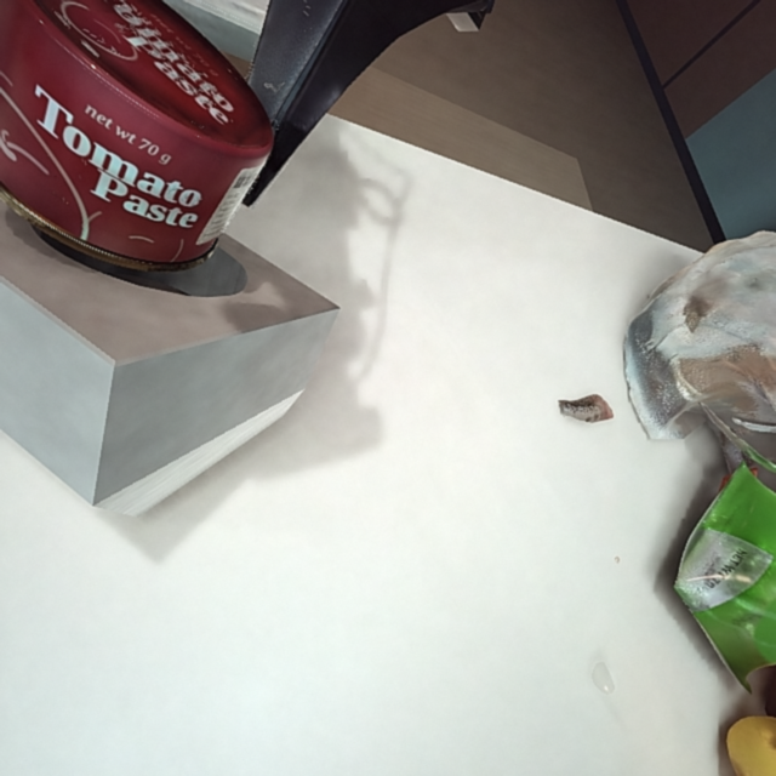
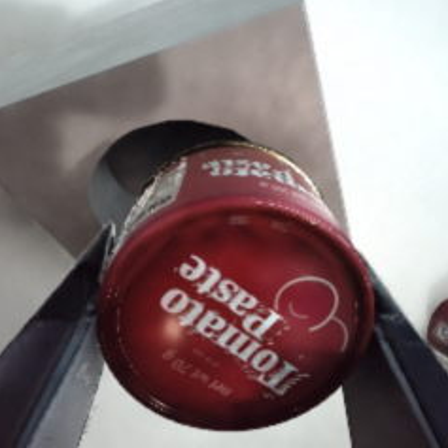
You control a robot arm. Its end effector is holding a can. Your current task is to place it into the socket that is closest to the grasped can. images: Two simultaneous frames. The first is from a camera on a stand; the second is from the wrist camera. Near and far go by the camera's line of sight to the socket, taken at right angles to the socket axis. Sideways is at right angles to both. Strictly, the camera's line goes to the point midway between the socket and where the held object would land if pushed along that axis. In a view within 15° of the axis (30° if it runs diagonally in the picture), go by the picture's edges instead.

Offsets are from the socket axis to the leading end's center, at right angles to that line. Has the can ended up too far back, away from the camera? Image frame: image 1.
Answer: No
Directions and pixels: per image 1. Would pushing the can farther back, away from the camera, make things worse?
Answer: No
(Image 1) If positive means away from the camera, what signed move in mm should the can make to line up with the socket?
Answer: +3 mm
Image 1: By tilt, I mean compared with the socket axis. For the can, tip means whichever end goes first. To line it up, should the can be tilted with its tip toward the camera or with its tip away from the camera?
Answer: Tilt it 20° with its tip toward the camera.
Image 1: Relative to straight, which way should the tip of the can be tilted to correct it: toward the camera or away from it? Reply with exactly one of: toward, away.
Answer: toward
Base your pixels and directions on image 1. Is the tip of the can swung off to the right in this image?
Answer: No.
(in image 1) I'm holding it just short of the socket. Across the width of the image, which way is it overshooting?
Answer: To the left.
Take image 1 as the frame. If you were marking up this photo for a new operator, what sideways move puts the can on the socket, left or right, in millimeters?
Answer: Right, 11 mm
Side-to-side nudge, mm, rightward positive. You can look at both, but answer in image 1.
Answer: 11 mm
